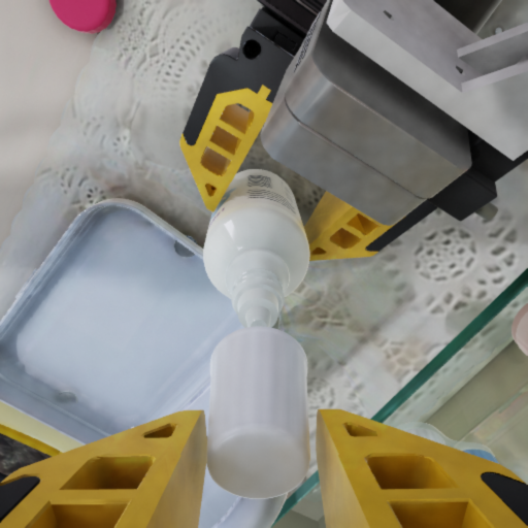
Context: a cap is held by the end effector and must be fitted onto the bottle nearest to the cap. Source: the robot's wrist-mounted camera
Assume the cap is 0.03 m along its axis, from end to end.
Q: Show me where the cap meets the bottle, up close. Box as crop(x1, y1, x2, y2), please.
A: crop(130, 230, 360, 460)
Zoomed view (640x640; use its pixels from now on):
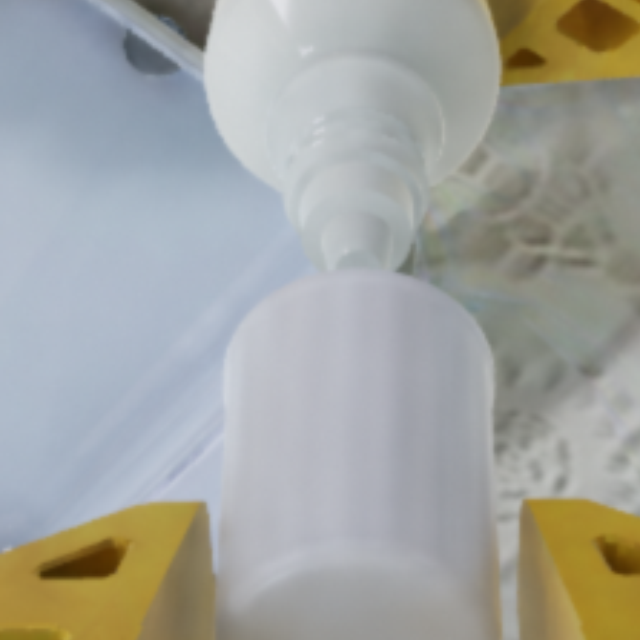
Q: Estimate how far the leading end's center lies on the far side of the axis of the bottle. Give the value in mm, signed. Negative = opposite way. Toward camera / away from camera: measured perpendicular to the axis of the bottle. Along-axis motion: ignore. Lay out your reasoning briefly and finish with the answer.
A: Leading end at (359, 377), bottle at (358, 269)
Gap along the axis ≈ 22.1 mm
Pushed straight on, it lands at (358, 246)
Its miss has a component of 22.5 px nearer to the camera
Scale that way ≈ 7.71 px/mm
Offset = 22.5 / 7.71 = 2.9 mm
Answer: -2.9
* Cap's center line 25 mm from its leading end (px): (357, 599)
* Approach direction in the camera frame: [-0.01, -0.43, 0.90]
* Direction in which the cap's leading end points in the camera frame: [-0.01, -0.43, 0.90]
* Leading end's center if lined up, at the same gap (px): (358, 402)
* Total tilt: 0°
